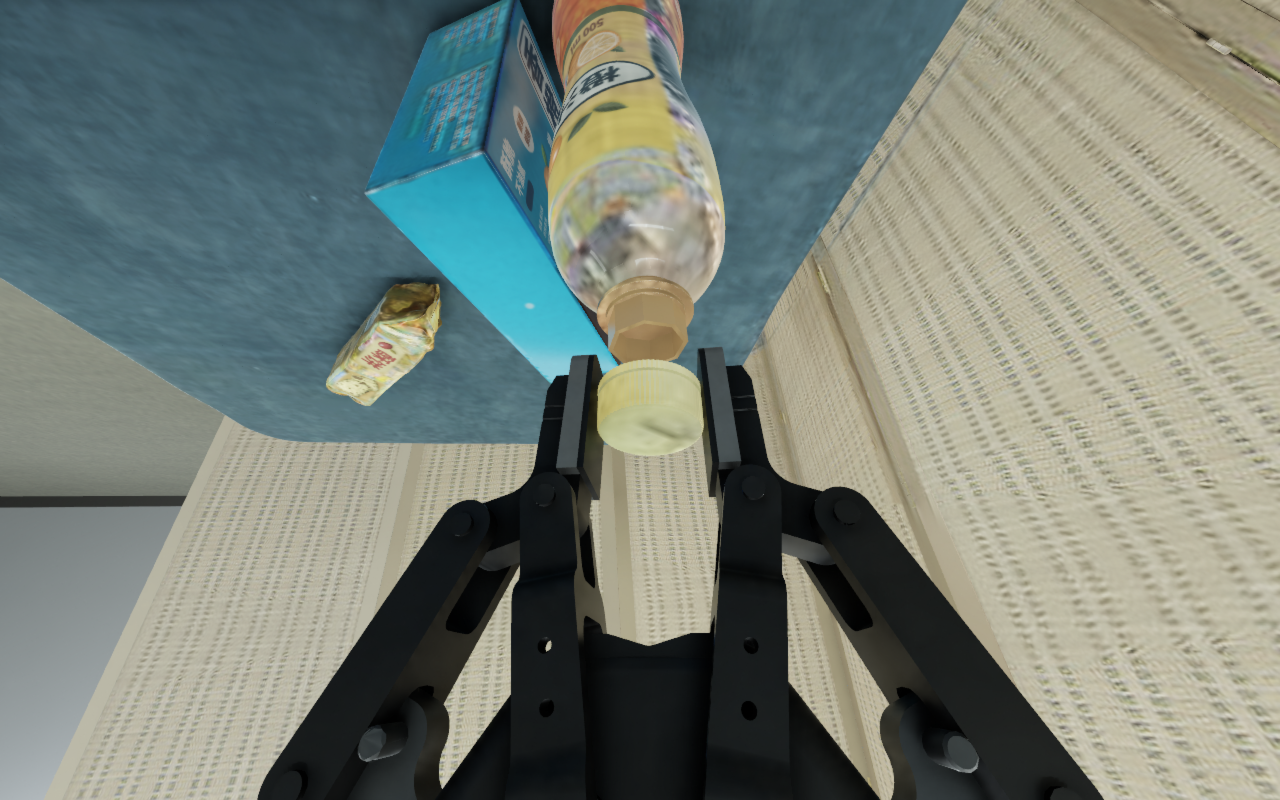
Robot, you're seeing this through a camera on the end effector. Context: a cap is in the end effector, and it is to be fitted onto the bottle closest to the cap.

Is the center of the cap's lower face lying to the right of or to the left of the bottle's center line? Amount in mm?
Left, 1 mm
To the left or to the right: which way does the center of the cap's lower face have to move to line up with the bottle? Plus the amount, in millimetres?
Right, 1 mm
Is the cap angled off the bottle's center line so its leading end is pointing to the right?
Yes
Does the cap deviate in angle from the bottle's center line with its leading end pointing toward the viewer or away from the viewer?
Away
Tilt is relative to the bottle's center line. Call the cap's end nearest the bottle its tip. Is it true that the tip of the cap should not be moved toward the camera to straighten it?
No
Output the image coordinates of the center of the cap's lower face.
(649, 391)
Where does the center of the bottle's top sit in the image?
(648, 345)
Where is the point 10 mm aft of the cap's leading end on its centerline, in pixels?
(649, 420)
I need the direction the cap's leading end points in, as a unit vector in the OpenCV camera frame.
[0.01, -0.83, 0.56]
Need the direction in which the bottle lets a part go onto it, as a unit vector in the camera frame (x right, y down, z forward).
[-0.05, -0.88, 0.47]
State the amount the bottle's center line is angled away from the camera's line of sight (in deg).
54°
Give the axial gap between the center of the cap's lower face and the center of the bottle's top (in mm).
16 mm
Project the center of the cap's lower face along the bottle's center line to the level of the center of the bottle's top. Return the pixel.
(646, 346)
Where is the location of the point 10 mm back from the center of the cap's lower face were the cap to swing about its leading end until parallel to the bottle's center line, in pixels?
(651, 422)
